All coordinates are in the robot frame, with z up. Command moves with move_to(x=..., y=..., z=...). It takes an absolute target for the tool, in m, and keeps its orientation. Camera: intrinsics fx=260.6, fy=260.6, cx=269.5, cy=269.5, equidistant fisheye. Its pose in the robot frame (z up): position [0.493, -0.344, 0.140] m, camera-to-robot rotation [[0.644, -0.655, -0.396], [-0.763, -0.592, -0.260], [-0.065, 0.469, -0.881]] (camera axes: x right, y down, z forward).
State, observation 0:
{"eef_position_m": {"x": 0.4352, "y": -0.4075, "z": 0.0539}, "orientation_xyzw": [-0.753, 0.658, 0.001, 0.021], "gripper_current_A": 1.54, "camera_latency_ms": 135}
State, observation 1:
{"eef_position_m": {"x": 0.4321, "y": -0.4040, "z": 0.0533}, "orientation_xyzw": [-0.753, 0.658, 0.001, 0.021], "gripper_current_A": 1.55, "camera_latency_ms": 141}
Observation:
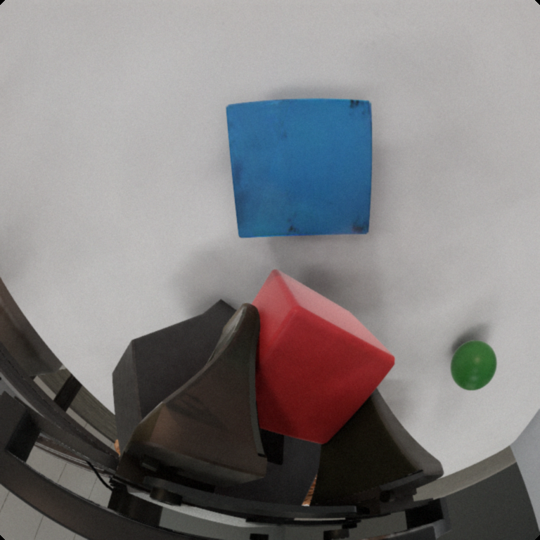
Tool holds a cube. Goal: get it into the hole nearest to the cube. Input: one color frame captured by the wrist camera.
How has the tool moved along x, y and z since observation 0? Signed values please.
{"x": -0.0031, "y": 0.0035, "z": -0.0006}

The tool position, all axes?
{"x": 0.4321, "y": -0.4040, "z": 0.0533}

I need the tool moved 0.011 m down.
move_to(x=0.4321, y=-0.4040, z=0.0423)
